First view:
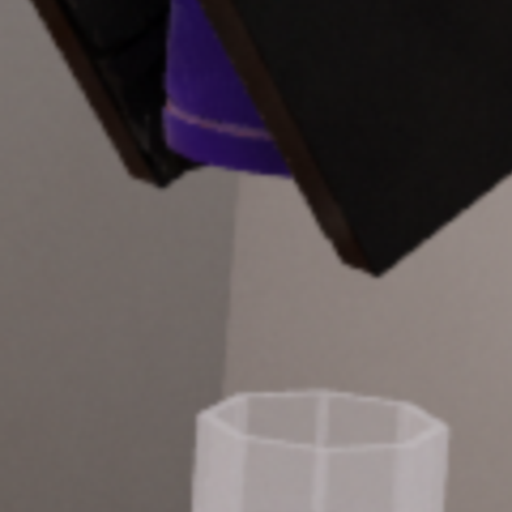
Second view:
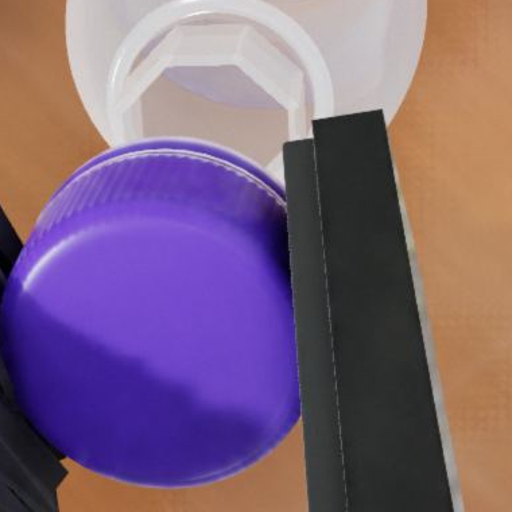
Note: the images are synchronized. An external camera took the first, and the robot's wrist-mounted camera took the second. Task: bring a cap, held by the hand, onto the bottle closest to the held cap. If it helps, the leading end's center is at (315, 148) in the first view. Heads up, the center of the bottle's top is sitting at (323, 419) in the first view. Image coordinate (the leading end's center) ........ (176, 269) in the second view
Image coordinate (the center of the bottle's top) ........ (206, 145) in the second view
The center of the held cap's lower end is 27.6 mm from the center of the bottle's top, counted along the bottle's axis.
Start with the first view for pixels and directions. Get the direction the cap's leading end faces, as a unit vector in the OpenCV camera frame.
[-0.08, 0.98, 0.17]
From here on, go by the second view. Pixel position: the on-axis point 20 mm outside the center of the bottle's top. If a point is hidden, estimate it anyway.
(186, 213)
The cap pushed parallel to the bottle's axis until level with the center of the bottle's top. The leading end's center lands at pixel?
(205, 167)
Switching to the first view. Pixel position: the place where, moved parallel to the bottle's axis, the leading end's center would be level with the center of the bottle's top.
(295, 419)
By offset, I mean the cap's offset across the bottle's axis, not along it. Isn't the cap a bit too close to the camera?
Yes
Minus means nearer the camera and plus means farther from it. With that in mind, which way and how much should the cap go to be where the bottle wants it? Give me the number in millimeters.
+1 mm
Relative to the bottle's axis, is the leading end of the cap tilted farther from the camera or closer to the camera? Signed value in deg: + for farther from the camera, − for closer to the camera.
0.3
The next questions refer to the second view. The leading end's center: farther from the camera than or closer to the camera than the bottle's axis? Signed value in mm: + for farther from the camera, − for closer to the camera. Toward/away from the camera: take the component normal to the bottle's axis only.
3
